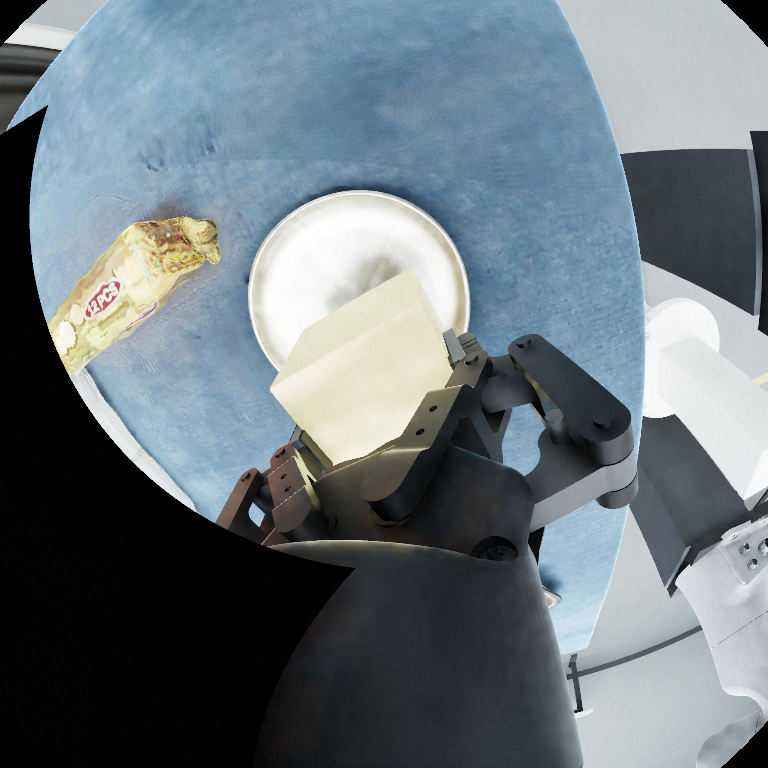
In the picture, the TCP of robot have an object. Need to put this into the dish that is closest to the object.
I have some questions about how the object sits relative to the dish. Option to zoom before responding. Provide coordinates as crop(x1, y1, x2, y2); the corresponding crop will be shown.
crop(160, 140, 580, 560)
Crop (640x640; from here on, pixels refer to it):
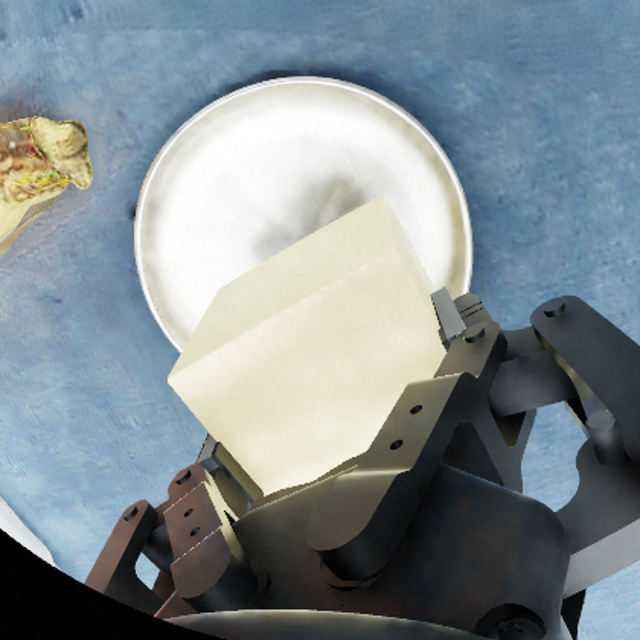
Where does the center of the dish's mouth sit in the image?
[297, 260]
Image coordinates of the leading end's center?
[345, 317]
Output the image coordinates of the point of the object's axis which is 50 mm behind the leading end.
[345, 385]
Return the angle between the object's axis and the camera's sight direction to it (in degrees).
24°
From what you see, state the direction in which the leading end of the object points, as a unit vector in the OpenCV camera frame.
[0.01, -0.49, 0.87]
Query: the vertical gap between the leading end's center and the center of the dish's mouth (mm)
6 mm
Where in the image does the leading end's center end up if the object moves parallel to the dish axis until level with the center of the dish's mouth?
[346, 311]
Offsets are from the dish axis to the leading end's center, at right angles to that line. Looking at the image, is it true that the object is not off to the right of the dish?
No
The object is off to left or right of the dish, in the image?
Right
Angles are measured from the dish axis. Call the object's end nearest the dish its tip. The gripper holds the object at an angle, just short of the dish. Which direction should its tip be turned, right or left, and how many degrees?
Right, 4 degrees
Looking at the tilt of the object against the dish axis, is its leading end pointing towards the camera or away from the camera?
away
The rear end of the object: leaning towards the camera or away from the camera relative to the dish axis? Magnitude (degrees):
towards, 2°
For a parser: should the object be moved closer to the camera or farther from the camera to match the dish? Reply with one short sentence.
It should be moved closer to the camera.
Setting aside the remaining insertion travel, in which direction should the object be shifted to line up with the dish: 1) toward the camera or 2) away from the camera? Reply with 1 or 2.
1
